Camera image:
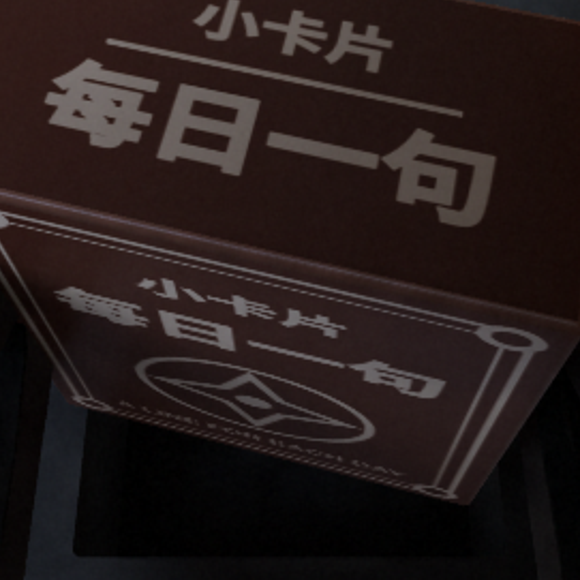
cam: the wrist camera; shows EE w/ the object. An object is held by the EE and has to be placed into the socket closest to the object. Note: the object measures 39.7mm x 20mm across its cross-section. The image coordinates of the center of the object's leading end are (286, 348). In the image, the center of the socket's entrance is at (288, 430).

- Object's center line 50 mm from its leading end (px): (275, 131)
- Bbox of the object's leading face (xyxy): [64, 211, 496, 508]
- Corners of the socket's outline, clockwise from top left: (97, 318), (482, 316), (507, 557), (71, 557)
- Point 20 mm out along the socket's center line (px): (284, 372)
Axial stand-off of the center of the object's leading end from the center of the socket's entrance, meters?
Hard to tell from nearly end-on: roughly 0.0020 to 0.0170 m. A look from the side would settle it.
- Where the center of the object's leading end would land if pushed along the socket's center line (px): (288, 384)
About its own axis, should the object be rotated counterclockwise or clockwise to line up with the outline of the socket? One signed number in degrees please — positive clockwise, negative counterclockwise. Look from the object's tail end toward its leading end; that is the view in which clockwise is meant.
-13.2
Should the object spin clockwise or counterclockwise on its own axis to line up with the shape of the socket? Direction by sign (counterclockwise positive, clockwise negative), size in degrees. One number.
13.2
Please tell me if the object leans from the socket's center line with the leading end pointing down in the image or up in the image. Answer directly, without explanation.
Up
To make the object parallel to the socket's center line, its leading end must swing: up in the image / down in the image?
Down
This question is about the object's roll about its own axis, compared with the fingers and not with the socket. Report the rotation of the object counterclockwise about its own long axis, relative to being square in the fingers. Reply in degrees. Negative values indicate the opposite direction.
-13.5
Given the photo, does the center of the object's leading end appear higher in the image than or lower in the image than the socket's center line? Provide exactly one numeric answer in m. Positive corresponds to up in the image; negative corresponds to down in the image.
0.0046
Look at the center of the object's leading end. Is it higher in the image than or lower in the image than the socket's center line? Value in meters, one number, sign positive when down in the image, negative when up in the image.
-0.0046
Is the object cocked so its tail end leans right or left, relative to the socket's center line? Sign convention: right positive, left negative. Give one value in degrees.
0.6
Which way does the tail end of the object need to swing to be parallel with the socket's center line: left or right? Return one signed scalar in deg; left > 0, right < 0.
0.6
